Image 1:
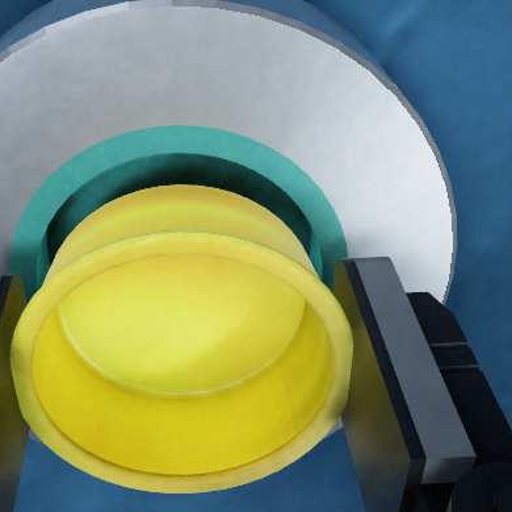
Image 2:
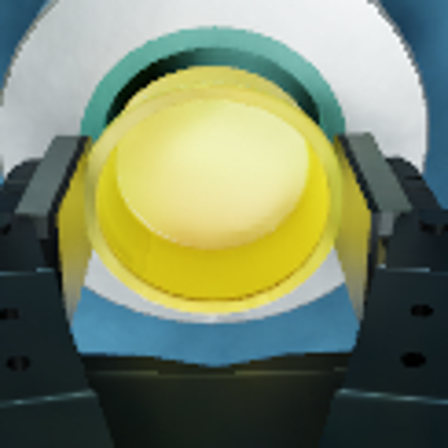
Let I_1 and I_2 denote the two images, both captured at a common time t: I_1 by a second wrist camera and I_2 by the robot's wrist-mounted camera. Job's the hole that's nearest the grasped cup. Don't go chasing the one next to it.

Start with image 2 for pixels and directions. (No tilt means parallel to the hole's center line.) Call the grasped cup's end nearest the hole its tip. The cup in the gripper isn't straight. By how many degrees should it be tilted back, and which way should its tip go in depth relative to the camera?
2°, tip toward the camera
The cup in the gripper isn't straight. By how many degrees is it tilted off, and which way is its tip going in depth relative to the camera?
2°, tip away from the camera
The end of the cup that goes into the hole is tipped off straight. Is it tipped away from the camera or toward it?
away
